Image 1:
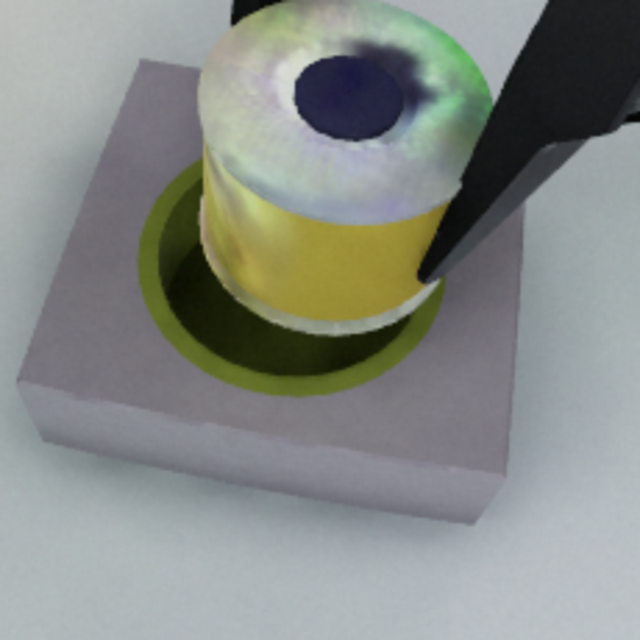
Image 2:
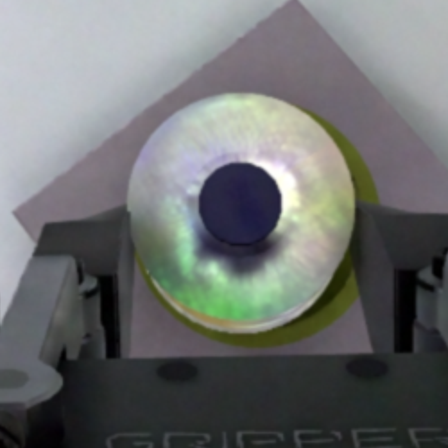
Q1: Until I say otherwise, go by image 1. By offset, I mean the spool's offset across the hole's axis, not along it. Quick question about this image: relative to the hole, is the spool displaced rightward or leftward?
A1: It's displaced rightward.
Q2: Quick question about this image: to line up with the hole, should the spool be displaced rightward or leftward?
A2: It should be displaced leftward.
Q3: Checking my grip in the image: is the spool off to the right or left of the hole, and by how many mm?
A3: Right, 5 mm
